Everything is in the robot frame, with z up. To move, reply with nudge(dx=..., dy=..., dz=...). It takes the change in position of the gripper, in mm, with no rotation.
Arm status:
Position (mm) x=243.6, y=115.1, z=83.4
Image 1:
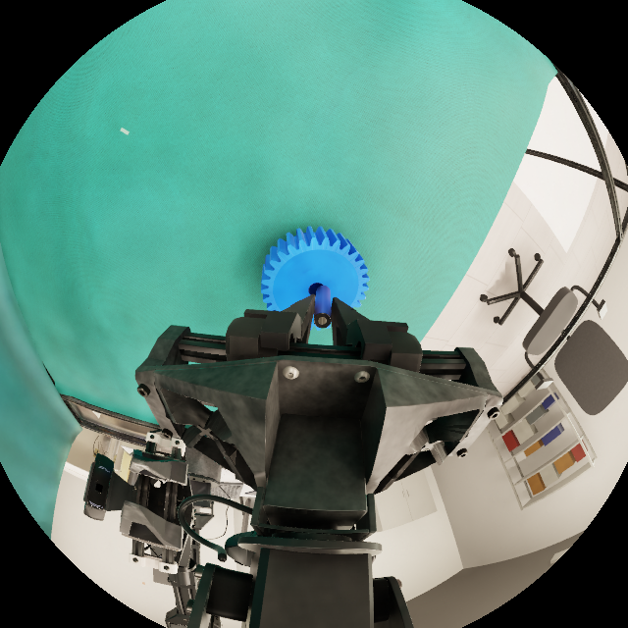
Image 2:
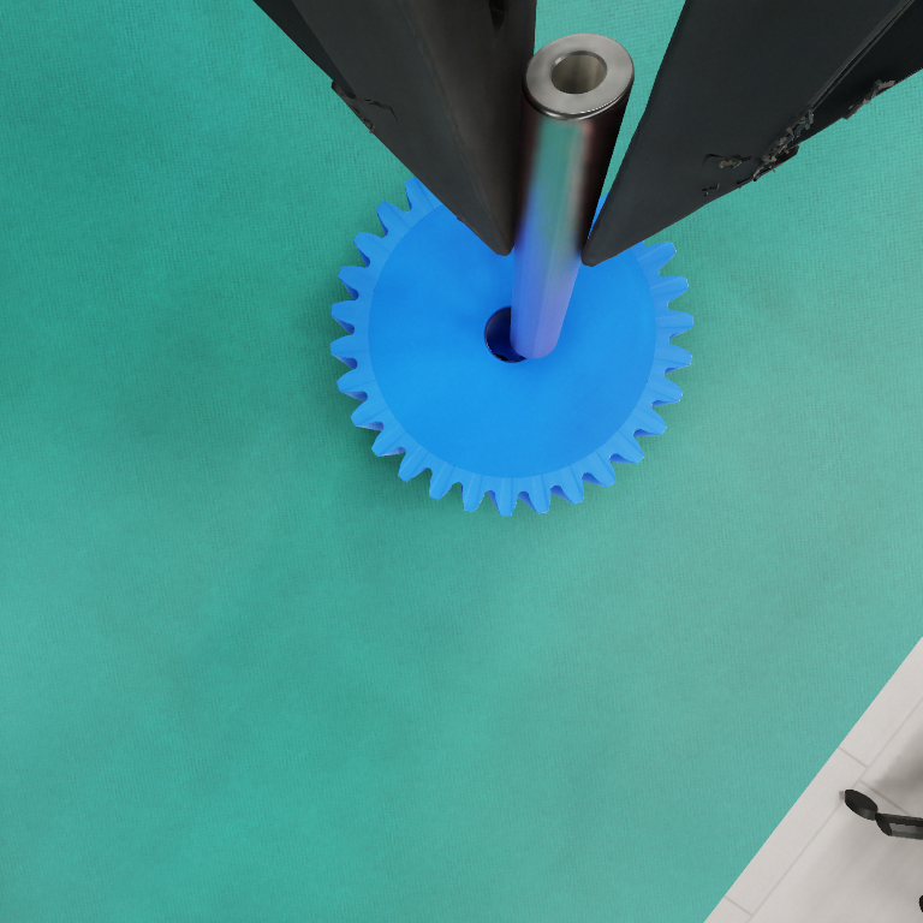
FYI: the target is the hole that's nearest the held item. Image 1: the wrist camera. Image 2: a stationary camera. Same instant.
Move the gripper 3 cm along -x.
nudge(dx=-30.0, dy=0.0, dz=0.0)
